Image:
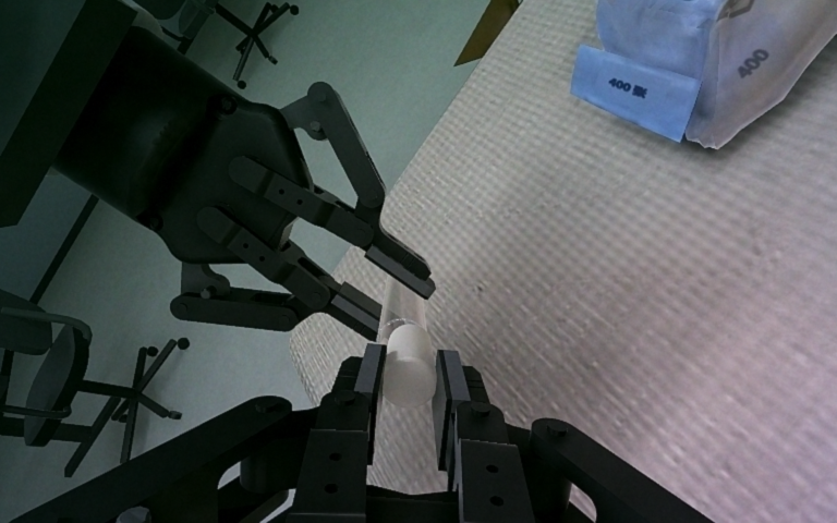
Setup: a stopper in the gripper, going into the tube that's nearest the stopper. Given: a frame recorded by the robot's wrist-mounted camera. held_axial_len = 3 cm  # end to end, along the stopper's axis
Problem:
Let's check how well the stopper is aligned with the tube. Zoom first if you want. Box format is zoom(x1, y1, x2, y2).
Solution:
zoom(350, 280, 480, 410)
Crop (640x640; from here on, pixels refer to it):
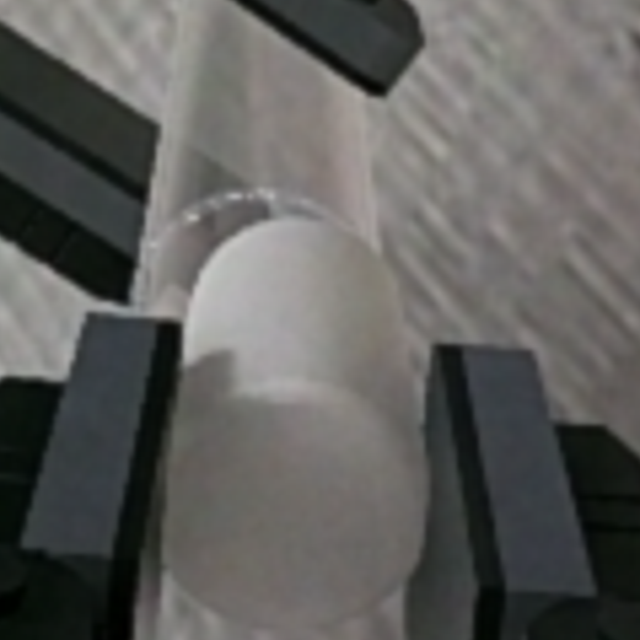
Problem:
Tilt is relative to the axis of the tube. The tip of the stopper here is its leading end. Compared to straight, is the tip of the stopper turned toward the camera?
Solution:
Yes
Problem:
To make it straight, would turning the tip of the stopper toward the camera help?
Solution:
No
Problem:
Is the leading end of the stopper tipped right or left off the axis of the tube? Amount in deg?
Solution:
1° right
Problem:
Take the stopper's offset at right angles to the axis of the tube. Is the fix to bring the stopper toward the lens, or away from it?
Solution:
Away from the lens, 0.9 mm.
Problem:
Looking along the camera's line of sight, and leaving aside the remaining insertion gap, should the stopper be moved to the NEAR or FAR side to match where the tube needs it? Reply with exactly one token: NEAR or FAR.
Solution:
FAR
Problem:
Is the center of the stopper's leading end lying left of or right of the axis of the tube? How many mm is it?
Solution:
2.9 mm right
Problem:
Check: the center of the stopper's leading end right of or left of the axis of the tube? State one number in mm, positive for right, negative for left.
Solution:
+2.9
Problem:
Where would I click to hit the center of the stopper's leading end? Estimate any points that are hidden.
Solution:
(296, 306)
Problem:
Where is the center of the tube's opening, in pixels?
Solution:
(259, 311)
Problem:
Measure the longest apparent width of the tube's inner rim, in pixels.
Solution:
224
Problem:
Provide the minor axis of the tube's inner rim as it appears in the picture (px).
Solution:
210
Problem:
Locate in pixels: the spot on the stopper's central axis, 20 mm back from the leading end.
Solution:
(291, 439)
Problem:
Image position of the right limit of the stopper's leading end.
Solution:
(401, 308)
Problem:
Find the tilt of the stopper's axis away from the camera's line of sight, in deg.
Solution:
27
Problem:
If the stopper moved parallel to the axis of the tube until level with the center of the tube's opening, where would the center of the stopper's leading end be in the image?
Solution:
(296, 301)
